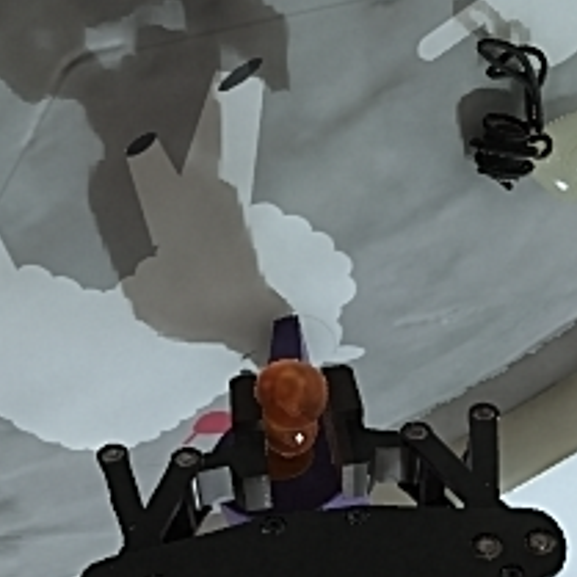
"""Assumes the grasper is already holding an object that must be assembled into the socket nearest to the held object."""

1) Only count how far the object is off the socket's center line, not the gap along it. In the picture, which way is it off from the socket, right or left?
right

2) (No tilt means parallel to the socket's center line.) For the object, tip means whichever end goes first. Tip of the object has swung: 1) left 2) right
1

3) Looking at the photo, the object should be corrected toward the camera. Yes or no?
No

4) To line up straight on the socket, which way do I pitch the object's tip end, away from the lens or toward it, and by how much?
Toward the lens, 8°

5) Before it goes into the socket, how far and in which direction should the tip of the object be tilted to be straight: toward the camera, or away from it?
8° toward the camera
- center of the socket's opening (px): (282, 457)
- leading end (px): (288, 452)
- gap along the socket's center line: 4.2 mm
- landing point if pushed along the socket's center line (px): (291, 460)
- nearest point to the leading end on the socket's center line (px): (279, 448)
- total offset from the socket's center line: 3.1 mm
